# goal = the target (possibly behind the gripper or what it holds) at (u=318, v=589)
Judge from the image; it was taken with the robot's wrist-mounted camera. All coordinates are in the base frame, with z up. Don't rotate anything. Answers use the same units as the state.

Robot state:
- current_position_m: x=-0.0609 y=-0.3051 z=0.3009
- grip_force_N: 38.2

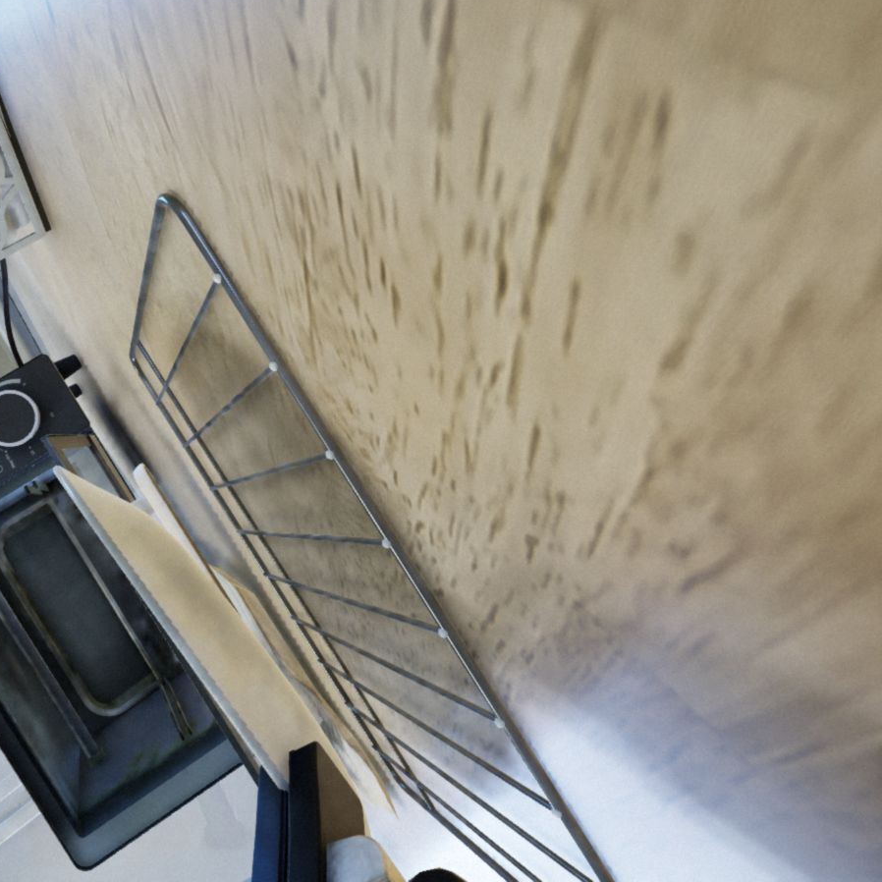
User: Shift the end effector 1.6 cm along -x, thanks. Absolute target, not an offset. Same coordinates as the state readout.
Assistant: x=-0.0769 y=-0.3051 z=0.3009
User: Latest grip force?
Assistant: 38.2 N
